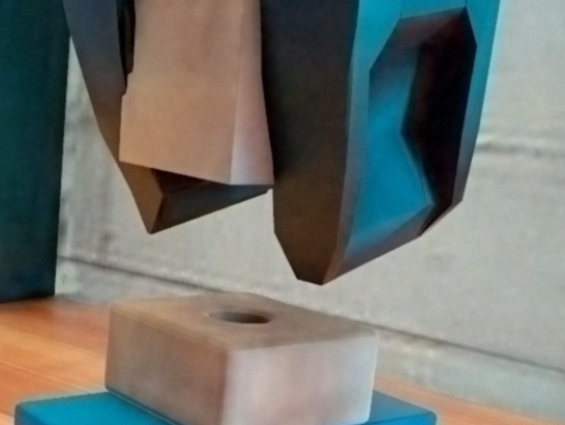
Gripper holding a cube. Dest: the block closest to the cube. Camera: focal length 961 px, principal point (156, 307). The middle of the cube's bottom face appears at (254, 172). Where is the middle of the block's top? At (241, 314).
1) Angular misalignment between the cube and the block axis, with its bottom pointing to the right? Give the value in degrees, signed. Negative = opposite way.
1
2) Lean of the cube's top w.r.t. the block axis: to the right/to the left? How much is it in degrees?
left, 1°
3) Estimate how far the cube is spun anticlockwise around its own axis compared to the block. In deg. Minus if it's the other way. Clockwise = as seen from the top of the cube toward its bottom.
-6
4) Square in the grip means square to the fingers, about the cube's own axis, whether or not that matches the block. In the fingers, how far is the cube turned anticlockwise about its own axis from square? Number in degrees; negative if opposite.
-6
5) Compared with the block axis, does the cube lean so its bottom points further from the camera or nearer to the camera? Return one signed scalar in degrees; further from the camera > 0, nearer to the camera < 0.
1
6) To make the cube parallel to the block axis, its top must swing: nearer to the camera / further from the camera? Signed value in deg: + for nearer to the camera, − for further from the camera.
-1
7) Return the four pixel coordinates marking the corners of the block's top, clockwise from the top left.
(103, 299), (249, 289), (387, 330), (231, 347)
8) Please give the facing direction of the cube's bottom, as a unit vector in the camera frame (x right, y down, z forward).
[-0.06, 0.97, 0.23]
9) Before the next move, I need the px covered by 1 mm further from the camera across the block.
1.4
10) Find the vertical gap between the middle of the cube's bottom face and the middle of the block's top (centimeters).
2.09 cm
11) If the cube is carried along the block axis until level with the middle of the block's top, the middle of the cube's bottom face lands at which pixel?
(240, 314)
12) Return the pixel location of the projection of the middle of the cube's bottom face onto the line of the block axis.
(255, 172)
